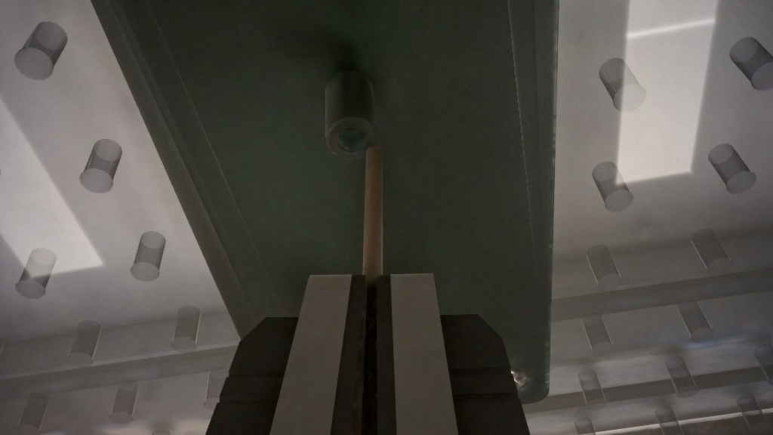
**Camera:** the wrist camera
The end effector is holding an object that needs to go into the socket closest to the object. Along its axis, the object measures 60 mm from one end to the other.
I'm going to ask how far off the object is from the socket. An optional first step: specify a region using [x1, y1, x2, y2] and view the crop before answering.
[300, 100, 500, 300]
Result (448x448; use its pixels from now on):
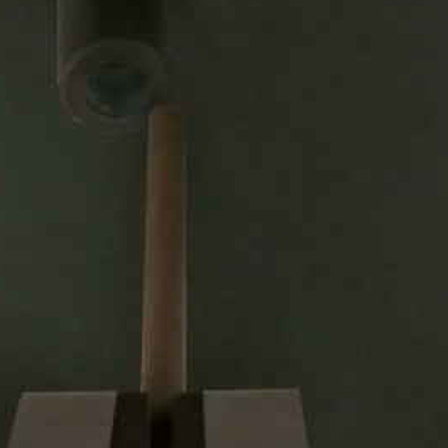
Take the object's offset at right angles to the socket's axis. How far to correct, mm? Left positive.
3.2 mm
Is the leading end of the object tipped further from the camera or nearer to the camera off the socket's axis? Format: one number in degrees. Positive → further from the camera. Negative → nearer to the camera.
-1
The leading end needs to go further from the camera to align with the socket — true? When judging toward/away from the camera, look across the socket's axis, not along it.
no
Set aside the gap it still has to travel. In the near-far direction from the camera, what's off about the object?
It's too far from the camera.
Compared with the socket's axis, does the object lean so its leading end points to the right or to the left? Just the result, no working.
right
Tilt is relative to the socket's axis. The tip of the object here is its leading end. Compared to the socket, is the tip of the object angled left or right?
Right.
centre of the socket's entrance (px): [117, 90]
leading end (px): [167, 116]
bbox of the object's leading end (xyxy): [148, 101, 185, 130]
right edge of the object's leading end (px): [185, 115]
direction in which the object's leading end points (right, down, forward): [0.00, -0.67, 0.74]
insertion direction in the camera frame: [-0.07, -0.66, 0.75]
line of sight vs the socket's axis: 35°
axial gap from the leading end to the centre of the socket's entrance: 2.0 mm
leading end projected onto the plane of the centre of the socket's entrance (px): [165, 98]
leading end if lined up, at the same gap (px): [118, 108]
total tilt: 4°
